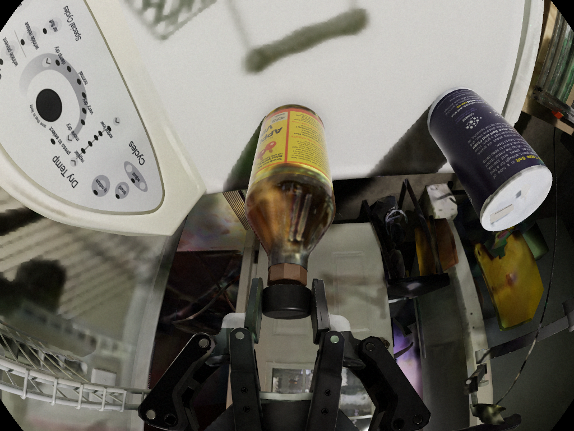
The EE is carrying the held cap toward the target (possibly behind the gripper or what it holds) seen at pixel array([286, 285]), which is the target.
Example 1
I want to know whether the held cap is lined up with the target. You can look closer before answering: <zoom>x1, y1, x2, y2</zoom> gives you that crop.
<zoom>220, 250, 320, 350</zoom>
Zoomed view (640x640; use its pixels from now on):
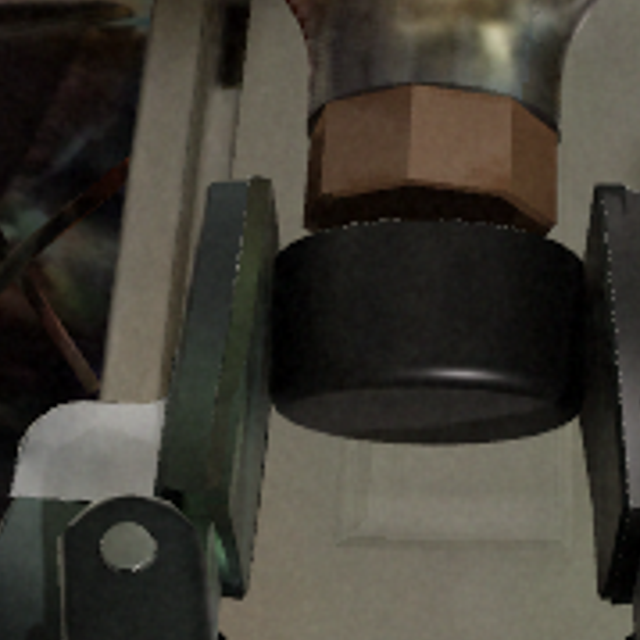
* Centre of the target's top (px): (428, 227)
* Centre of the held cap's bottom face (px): (429, 269)
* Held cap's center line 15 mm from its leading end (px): (426, 413)
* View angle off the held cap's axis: 72°
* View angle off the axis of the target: 70°
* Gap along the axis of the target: 3.7 mm
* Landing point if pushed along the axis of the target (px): (430, 235)
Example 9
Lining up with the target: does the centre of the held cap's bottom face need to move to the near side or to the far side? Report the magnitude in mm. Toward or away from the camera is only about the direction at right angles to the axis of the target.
Near side, 2.6 mm
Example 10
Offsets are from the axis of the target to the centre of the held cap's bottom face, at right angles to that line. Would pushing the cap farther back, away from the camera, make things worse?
Yes
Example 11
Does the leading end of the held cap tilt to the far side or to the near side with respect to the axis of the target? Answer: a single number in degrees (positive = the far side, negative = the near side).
-1
